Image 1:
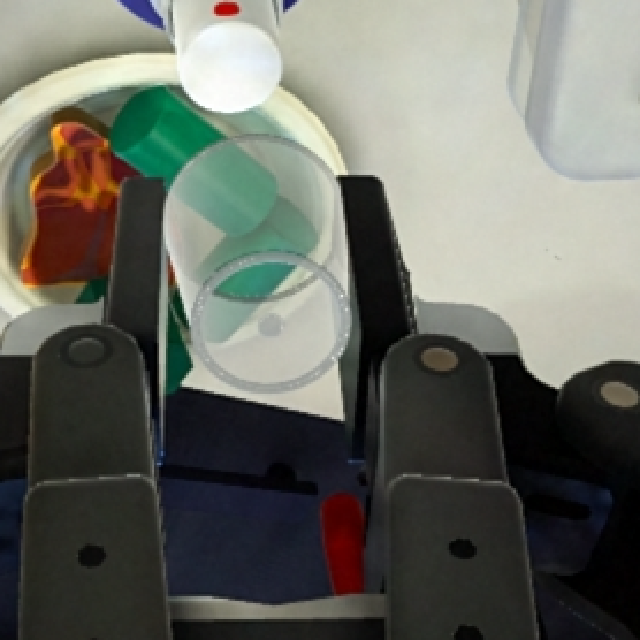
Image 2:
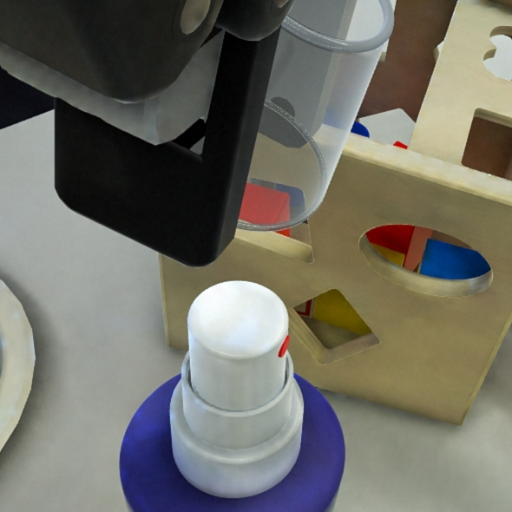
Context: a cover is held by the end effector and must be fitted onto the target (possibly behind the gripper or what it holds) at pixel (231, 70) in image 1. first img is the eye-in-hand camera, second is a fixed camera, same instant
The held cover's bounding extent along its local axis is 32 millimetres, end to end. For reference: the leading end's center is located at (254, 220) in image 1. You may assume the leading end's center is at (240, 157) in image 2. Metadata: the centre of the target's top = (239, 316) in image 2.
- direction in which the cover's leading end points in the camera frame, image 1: [-0.06, -0.44, 0.89]
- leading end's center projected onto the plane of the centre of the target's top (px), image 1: (233, 71)

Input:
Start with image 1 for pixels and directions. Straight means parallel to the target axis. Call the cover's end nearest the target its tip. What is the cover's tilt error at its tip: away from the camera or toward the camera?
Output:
The tip is off by 17° away from the camera.

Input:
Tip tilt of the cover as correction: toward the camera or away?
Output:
As correction, the tip should be tilted 17° toward the camera.
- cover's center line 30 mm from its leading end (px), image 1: (270, 321)
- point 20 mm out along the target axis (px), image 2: (240, 243)
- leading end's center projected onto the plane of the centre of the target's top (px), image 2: (236, 316)
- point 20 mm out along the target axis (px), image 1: (241, 141)

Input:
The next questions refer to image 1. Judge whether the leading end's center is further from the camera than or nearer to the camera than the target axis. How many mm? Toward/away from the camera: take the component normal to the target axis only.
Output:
further, 0.3 mm
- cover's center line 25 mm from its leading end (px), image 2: (301, 27)

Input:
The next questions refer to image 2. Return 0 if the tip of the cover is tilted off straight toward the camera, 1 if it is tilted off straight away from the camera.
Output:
1

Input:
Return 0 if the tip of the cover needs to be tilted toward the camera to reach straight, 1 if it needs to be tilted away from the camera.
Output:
0

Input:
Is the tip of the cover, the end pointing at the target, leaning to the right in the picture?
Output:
No

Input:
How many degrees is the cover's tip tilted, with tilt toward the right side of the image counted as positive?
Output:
-16°
